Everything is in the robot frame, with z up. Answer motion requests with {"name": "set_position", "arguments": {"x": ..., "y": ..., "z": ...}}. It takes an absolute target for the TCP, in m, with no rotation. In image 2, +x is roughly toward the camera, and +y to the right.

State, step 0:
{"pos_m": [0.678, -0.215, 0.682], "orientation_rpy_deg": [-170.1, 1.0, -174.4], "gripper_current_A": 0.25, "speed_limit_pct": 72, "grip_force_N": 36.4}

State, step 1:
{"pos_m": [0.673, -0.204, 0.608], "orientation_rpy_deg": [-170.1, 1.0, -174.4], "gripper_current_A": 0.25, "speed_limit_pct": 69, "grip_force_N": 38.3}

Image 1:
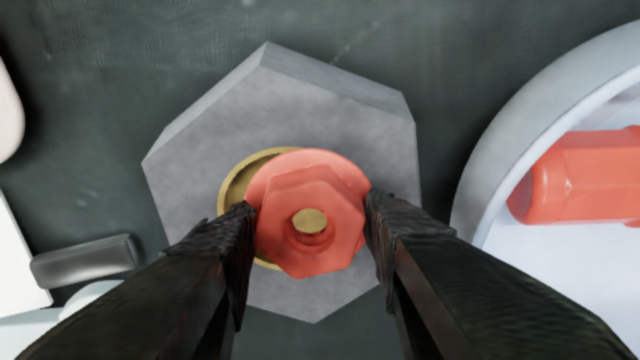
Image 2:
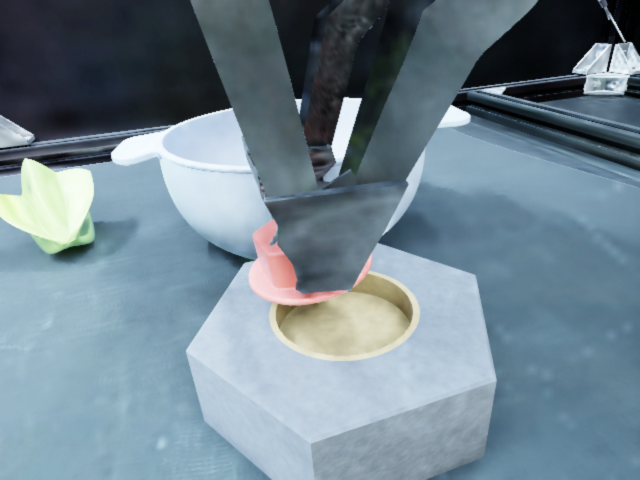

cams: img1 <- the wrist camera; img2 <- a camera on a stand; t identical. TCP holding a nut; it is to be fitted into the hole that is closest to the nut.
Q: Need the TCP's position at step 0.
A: [0.678, -0.215, 0.682]
